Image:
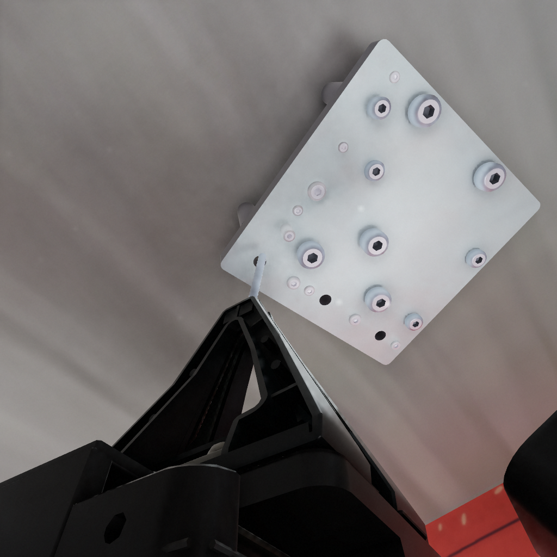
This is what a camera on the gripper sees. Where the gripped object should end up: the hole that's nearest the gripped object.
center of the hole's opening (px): [259, 261]
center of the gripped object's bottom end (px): [262, 255]
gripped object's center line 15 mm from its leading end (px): [257, 278]
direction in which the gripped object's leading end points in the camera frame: [0.12, -0.67, 0.74]
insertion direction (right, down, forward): [-0.16, -0.44, 0.88]
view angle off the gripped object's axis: 40°
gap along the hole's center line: 8.3 mm
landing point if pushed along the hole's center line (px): [260, 248]

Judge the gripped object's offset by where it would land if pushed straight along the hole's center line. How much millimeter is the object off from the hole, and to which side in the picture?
2.0 mm to the right

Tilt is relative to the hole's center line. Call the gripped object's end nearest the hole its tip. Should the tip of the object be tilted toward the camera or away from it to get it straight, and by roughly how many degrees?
Away from the camera, 12°

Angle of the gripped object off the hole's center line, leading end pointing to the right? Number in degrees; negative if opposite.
19

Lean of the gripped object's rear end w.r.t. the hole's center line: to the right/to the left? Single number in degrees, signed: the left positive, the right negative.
19

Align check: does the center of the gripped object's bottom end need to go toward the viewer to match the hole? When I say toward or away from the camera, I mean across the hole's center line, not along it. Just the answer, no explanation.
no

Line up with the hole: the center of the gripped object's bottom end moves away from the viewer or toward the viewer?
away
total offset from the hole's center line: 6.5 mm
